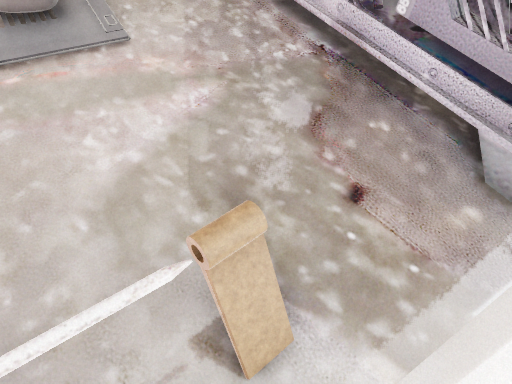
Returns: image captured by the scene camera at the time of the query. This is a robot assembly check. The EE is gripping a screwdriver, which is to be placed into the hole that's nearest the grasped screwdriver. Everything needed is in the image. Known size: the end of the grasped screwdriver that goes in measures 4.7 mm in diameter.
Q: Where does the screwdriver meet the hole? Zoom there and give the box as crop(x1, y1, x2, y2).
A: crop(120, 220, 250, 350)
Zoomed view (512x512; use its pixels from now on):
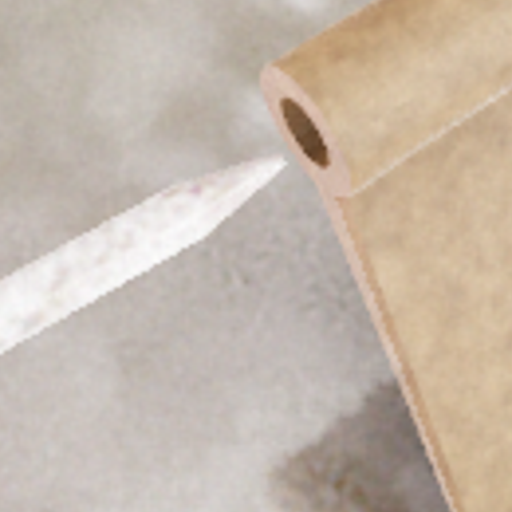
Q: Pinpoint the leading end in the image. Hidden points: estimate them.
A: [281, 159]
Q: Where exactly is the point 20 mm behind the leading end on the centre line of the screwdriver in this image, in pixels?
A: [60, 281]
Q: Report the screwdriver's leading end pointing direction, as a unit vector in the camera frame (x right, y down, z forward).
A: [0.79, -0.39, 0.48]
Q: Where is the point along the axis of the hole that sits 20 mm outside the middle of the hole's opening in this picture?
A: [103, 261]
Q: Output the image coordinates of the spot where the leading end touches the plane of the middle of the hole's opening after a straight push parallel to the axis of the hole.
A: [325, 131]
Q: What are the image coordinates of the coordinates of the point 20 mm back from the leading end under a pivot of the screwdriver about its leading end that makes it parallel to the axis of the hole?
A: [68, 297]
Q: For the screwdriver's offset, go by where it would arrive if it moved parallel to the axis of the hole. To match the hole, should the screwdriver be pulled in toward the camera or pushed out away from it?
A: Pushed out
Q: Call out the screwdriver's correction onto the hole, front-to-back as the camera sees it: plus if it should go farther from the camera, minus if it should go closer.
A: +5 mm
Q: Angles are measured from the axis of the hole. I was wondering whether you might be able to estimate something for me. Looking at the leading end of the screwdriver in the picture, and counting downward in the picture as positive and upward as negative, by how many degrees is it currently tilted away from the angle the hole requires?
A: +4°
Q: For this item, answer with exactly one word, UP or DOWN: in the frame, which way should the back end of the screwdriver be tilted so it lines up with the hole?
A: DOWN
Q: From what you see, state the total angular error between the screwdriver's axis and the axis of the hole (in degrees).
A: 4°
